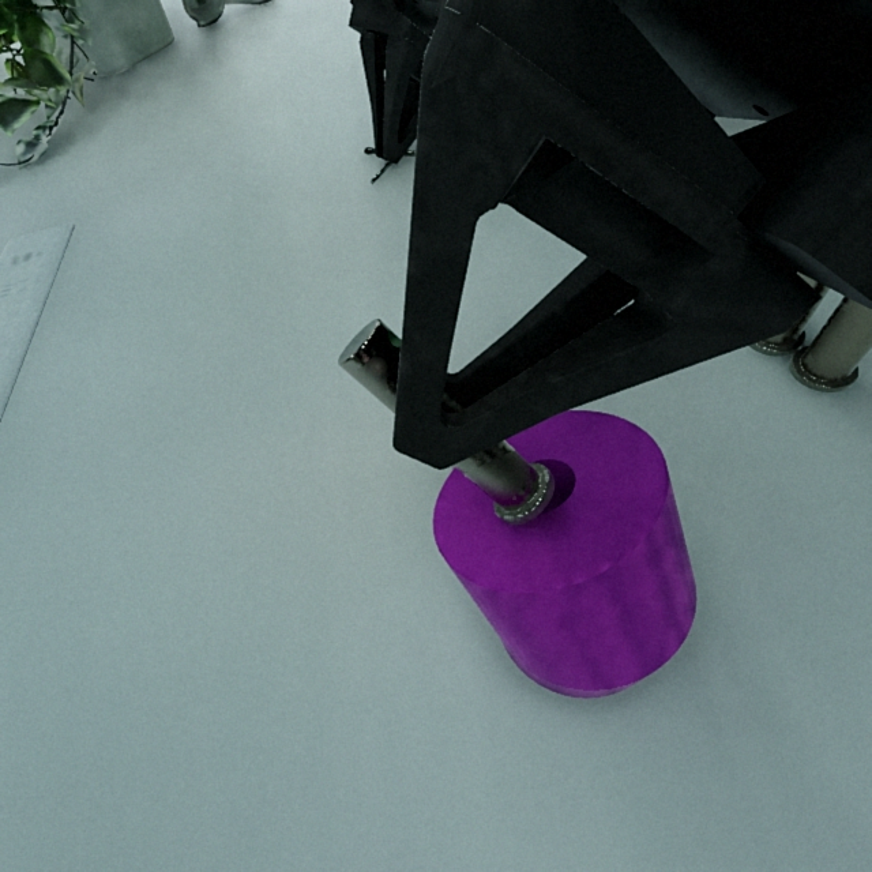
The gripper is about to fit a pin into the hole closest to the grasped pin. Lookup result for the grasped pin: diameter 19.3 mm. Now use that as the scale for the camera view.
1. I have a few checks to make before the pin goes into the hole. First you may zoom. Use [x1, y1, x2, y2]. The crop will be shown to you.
[290, 200, 720, 630]
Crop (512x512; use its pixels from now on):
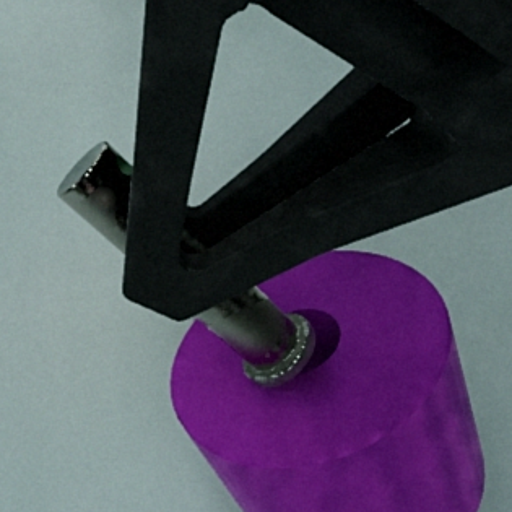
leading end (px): (282, 353)
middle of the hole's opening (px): (295, 340)
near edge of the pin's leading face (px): (293, 379)
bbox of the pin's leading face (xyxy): [250, 320, 316, 388]
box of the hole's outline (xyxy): [253, 309, 340, 375]
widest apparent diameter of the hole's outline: 90 px
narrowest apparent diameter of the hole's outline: 62 px
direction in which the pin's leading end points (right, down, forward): [0.68, 0.60, 0.42]
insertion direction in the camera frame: [0.43, 0.73, 0.53]
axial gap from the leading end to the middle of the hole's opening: 5 mm
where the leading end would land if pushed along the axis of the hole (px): (288, 366)

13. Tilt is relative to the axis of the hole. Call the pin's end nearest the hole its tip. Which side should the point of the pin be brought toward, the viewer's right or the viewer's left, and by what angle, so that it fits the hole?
The viewer's left, 17°

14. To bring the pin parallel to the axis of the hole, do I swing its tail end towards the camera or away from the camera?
towards

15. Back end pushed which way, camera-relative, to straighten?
Toward the camera.

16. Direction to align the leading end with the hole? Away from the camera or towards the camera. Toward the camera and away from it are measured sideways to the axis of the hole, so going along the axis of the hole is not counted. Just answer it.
away

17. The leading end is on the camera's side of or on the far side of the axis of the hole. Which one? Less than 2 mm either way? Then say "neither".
camera's side
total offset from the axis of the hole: 8 mm
